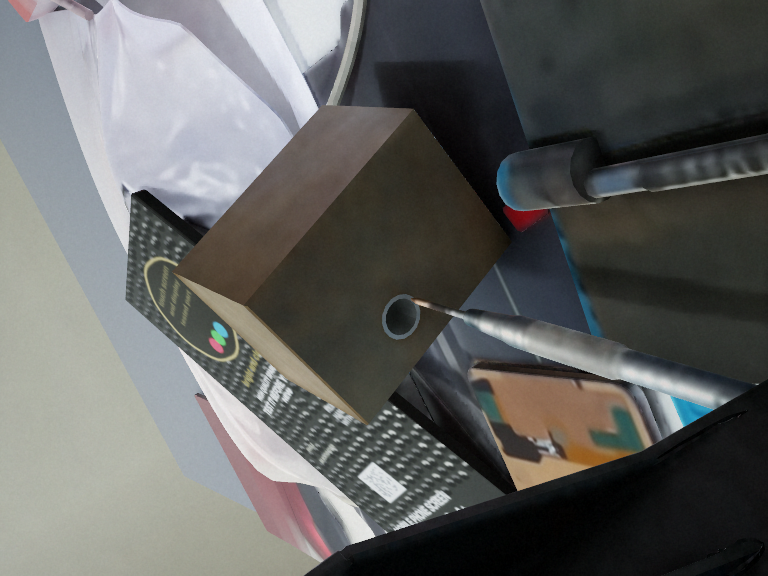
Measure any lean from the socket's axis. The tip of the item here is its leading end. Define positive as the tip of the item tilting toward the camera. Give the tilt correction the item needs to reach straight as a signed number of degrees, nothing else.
3

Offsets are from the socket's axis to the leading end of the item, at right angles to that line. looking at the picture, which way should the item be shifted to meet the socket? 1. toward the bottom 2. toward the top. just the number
1
